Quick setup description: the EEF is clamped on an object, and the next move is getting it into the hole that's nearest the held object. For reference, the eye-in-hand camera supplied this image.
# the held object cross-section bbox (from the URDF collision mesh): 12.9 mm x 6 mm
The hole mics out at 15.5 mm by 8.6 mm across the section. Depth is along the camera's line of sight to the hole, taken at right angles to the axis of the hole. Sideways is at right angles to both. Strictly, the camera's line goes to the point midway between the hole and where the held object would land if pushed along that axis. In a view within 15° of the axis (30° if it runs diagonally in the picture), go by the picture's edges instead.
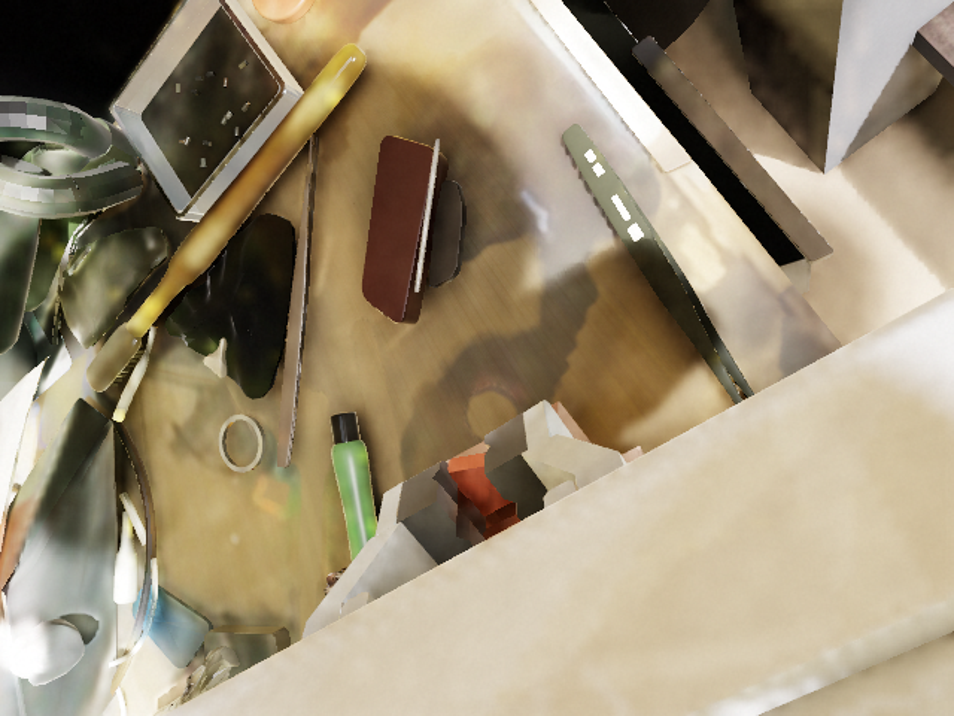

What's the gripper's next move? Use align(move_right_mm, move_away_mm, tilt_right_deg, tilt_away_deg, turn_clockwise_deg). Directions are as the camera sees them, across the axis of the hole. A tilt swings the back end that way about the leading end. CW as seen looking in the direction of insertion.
align(-0.8, 3.3, 1, 2, 3)

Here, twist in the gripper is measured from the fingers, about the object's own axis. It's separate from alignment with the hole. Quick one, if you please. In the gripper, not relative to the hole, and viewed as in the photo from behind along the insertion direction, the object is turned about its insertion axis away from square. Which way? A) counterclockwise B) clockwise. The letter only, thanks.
B
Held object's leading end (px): (506, 499)
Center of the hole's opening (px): (507, 506)
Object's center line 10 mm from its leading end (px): (478, 468)
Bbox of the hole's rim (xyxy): [478, 483, 536, 529]
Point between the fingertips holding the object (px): (484, 466)
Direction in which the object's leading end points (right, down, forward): [0.60, 0.72, 0.35]
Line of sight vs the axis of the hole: 60 deg

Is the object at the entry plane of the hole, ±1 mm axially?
No
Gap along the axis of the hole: 3.2 mm
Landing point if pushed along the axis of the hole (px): (514, 509)
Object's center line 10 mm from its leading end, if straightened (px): (478, 467)
